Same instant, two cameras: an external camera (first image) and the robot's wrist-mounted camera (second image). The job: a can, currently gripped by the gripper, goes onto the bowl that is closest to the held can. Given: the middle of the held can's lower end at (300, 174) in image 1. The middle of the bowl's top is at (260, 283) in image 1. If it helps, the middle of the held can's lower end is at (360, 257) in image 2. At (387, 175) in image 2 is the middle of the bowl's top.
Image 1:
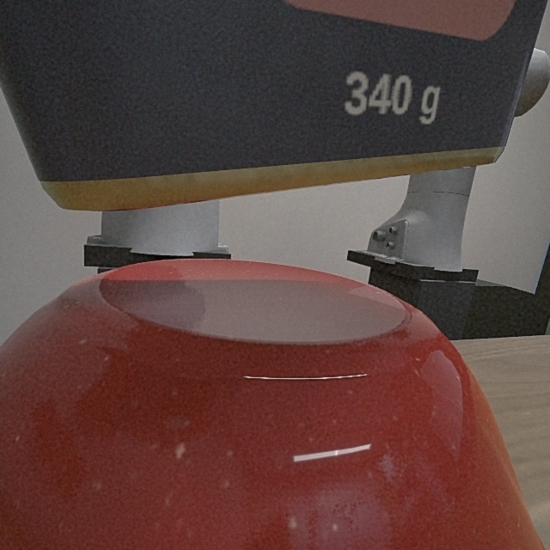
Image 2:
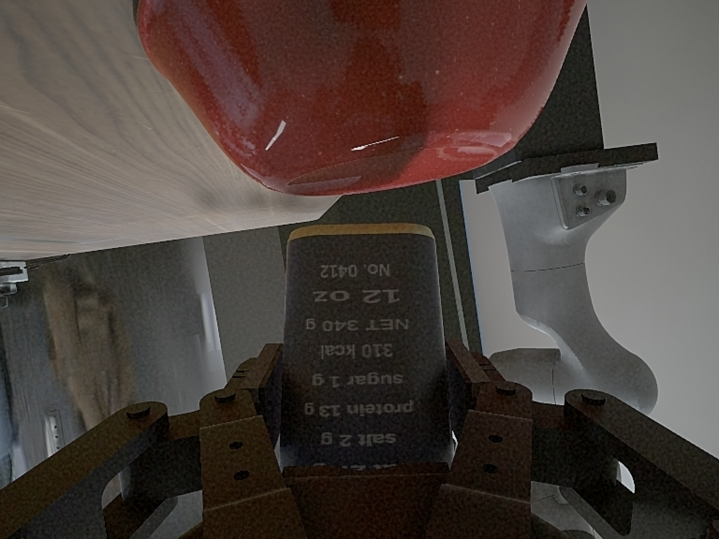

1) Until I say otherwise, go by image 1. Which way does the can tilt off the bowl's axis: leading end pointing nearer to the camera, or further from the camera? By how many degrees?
Further, 14°
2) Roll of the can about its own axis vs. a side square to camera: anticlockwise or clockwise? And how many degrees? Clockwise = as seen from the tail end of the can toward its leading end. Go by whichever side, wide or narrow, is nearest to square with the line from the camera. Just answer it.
Anticlockwise, 33°
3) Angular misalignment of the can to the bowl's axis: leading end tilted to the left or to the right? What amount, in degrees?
Right, 9°
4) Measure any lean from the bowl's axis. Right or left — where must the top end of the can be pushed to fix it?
It must be pushed to the right.
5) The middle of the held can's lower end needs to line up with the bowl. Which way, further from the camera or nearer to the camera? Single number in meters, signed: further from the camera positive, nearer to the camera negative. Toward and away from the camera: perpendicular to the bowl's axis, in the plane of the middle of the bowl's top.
0.0139
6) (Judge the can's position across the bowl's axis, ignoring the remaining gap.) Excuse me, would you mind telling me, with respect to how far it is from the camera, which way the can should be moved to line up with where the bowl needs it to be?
Farther from the camera
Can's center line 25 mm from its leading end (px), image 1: (298, 41)
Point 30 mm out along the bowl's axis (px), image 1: (271, 180)
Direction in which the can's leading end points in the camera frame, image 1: [0.05, 0.91, 0.41]
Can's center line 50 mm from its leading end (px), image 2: (363, 387)
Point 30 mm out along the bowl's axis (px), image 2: (398, 250)
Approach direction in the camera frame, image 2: [-0.15, -0.99, -0.05]
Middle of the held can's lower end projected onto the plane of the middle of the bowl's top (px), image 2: (348, 181)
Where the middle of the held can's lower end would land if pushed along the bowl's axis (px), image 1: (285, 298)
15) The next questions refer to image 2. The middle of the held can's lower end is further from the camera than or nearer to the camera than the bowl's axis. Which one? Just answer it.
Nearer
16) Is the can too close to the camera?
Yes.
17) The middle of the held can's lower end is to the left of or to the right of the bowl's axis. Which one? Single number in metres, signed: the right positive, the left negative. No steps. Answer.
-0.0156
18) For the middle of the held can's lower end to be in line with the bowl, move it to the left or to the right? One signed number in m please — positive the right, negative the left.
0.0156
